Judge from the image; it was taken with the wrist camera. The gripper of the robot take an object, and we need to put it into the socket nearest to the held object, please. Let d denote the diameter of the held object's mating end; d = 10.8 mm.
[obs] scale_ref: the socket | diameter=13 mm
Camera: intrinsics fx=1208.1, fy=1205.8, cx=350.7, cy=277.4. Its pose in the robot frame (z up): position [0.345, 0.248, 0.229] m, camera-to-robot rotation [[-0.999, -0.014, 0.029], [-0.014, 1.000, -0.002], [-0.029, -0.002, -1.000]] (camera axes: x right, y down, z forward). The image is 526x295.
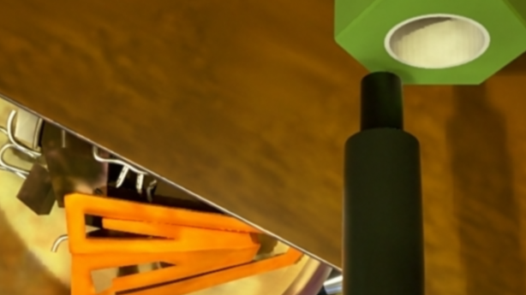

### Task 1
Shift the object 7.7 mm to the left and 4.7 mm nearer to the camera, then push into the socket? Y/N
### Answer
No. That move goes the wrong way. Tilt the object's tail end 2 deg further from the camera, pivoting on its leading end. Shift the object 7.7 mm to the right and 4.7 mm nearer to the camera. Then guide it straight in.
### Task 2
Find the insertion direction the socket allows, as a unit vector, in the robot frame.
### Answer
[0.02, -0.94, -0.33]
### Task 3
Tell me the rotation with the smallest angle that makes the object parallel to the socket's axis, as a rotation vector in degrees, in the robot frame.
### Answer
[-2, 0, 0]
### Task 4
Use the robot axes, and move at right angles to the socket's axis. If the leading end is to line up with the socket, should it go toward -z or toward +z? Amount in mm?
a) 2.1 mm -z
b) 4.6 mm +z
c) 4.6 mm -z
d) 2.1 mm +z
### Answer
b
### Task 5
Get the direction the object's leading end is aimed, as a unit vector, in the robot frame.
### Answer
[0.02, -0.93, -0.37]
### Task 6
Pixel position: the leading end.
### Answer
(381, 81)
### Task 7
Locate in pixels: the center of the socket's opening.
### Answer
(436, 42)
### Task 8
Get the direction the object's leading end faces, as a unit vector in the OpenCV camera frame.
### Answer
[0.00, -0.93, 0.37]
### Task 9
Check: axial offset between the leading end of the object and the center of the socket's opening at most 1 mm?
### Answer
No
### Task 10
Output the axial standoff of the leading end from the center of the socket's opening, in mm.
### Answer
3.2 mm
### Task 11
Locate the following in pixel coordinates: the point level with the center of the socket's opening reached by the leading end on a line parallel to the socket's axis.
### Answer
(381, 61)
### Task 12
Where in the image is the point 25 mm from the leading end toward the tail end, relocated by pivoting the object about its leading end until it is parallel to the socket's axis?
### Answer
(382, 249)
